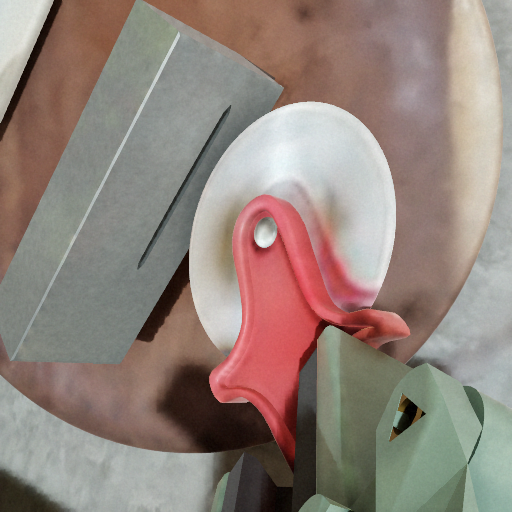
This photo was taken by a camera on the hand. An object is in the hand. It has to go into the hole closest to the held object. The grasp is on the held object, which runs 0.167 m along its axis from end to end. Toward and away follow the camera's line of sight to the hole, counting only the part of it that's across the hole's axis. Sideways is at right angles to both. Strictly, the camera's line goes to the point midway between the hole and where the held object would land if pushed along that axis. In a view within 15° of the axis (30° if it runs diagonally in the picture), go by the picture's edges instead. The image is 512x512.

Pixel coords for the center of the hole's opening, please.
(181, 191)
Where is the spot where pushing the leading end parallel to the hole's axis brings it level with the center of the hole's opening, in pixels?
(210, 157)
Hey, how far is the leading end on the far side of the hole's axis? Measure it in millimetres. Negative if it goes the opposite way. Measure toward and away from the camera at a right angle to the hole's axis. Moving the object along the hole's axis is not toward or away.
-2
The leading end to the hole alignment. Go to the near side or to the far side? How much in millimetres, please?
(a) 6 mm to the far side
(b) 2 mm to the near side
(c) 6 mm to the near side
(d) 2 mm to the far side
d
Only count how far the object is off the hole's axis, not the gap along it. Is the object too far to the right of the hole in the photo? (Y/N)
Y
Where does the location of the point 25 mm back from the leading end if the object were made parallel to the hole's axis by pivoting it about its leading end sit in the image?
(260, 209)
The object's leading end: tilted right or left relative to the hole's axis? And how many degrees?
2.9 degrees right
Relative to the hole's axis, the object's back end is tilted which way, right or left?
Left
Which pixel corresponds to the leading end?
(216, 164)
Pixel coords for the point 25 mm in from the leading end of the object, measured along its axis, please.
(256, 212)
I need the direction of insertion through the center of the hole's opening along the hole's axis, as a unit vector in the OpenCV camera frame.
[-0.51, -0.59, 0.63]
